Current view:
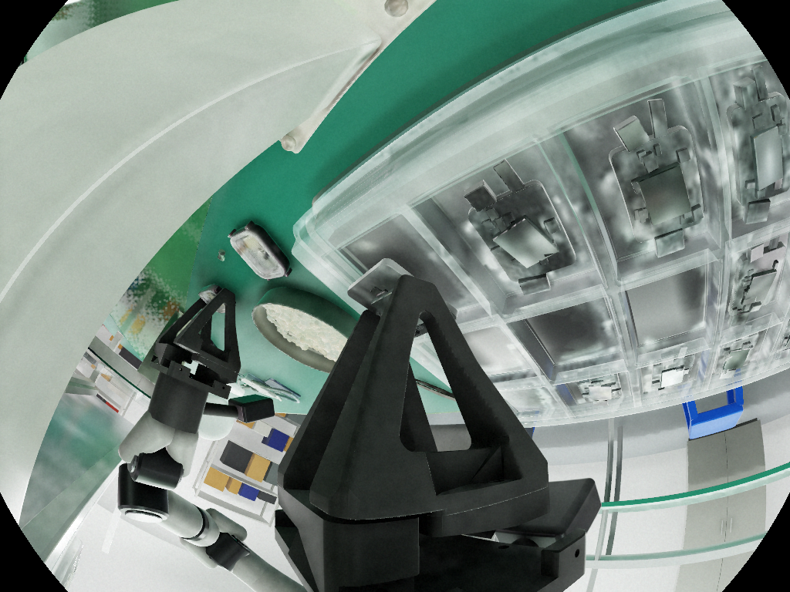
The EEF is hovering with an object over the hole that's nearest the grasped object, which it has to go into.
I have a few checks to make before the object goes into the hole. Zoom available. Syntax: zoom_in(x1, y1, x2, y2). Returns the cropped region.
zoom_in(280, 120, 550, 390)
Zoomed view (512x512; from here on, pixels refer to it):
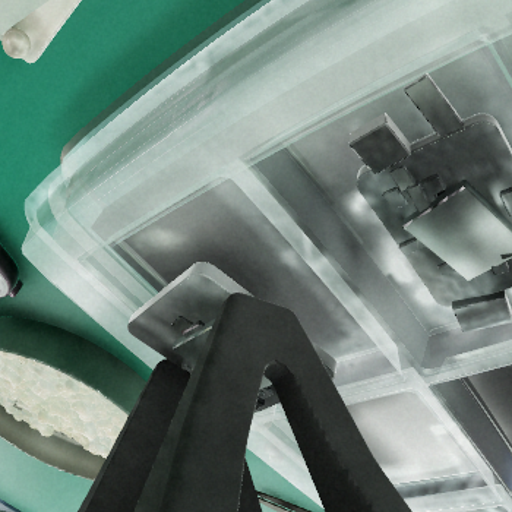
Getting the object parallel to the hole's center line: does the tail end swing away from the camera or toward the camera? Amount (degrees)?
away, 0.5 deg
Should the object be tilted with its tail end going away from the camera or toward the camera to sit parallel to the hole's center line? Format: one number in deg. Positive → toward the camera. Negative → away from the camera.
-0.5
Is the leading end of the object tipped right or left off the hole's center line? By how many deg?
left, 1.7 deg
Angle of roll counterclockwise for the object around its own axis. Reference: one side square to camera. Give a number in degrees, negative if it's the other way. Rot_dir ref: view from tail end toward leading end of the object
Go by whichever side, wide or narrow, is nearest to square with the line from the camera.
-28.3
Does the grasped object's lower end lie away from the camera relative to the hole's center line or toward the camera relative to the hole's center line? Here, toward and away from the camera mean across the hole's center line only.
toward
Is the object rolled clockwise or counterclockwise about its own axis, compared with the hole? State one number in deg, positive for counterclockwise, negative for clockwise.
+10.2
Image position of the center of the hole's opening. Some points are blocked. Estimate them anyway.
(244, 318)
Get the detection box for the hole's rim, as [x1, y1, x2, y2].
[84, 173, 400, 412]
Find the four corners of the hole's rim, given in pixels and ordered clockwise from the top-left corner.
(84, 258), (227, 173), (400, 379), (254, 412)
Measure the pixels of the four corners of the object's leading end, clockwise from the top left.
(127, 317), (202, 256), (343, 364), (254, 404)
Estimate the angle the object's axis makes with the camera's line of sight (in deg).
53.1 deg
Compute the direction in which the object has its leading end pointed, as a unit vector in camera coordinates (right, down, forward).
[0.26, -0.75, 0.60]
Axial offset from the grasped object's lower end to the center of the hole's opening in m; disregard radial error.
0.009 m
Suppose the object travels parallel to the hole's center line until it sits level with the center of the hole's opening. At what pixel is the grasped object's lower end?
(243, 311)
